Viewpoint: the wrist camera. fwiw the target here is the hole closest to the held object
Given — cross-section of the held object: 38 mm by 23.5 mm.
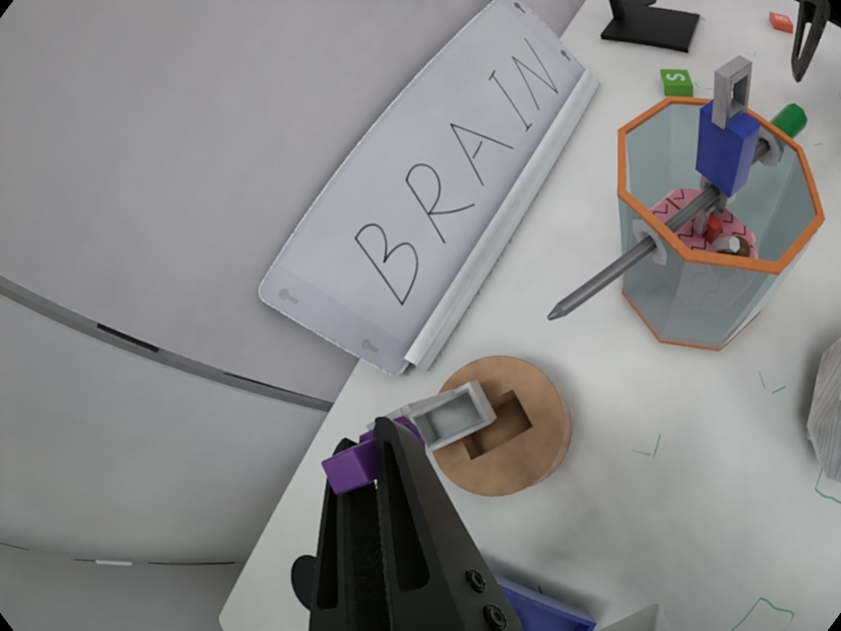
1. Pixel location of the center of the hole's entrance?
(492, 424)
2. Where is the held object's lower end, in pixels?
(456, 414)
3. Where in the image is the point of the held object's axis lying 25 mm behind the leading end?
(441, 422)
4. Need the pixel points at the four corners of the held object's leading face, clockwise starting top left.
(418, 410), (476, 379), (497, 417), (437, 446)
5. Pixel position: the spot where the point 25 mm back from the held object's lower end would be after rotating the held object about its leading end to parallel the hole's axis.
(435, 407)
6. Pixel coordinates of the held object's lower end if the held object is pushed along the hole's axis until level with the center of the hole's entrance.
(463, 416)
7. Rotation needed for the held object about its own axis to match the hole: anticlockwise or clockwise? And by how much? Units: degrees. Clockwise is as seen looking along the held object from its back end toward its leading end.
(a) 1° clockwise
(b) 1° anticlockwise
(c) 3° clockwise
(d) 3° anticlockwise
d
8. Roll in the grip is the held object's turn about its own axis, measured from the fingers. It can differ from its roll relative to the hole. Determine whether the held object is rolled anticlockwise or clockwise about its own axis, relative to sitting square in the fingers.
Clockwise
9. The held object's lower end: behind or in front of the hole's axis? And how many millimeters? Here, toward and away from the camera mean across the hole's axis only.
Behind, 17.8 mm
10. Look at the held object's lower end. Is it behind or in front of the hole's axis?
Behind
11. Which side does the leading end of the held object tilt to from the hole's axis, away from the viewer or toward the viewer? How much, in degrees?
Away, 11°
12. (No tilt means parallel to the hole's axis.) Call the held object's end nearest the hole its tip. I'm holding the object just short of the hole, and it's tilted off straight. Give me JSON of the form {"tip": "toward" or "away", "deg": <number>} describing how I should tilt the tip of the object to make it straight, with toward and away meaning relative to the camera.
{"tip": "toward", "deg": 11}
